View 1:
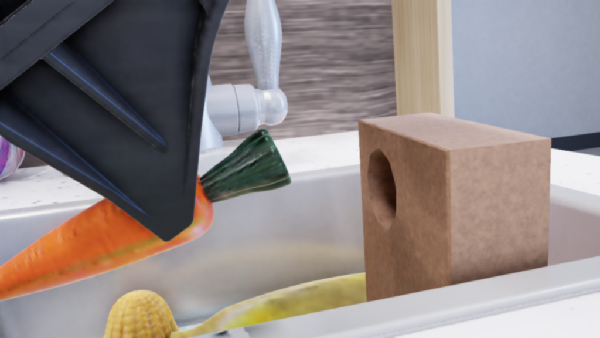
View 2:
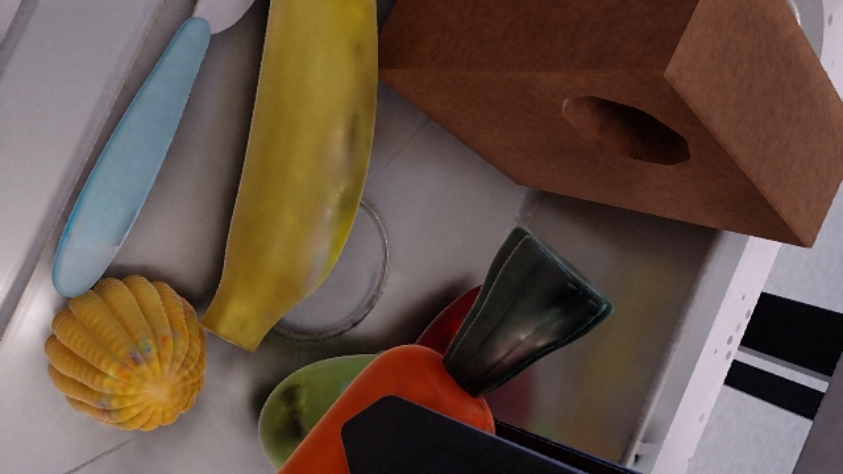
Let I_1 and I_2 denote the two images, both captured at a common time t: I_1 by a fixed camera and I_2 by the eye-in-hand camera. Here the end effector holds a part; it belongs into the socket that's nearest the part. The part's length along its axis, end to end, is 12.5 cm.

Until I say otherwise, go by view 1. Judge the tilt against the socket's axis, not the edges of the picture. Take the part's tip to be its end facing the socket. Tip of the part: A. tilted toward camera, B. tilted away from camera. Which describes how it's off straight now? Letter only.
A

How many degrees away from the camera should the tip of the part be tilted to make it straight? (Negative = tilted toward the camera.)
10.0°

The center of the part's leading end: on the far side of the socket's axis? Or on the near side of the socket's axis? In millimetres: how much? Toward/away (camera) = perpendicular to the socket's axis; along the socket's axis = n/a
far side, 10.5 mm

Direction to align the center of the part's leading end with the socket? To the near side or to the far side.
near side
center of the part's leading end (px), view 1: [280, 154]
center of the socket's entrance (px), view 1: [381, 188]
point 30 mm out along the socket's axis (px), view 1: [300, 198]
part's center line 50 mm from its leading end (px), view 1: [157, 211]
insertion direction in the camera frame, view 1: [0.97, -0.11, 0.20]
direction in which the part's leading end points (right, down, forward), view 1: [0.90, -0.42, 0.03]
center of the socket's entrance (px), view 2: [623, 132]
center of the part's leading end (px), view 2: [570, 262]
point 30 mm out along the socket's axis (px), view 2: [564, 255]
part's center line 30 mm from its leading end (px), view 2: [457, 376]
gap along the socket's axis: 33.8 mm
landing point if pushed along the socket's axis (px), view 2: [647, 101]
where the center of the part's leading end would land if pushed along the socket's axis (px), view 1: [366, 144]

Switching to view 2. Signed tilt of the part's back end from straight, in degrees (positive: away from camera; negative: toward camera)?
+9.5°
